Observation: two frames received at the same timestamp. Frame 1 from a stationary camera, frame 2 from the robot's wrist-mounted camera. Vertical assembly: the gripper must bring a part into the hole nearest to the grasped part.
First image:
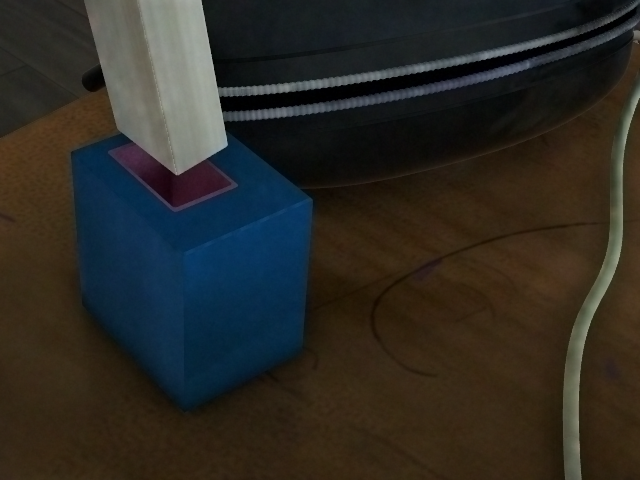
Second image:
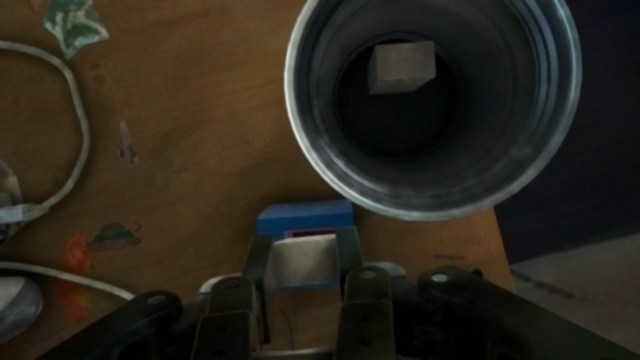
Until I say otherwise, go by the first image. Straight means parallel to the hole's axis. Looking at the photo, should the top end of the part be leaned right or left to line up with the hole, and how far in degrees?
Right, 9°
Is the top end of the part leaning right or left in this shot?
Left.
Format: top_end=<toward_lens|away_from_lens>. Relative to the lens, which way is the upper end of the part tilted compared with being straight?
top_end=toward_lens
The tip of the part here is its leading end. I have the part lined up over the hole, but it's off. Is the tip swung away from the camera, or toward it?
Away from the camera.
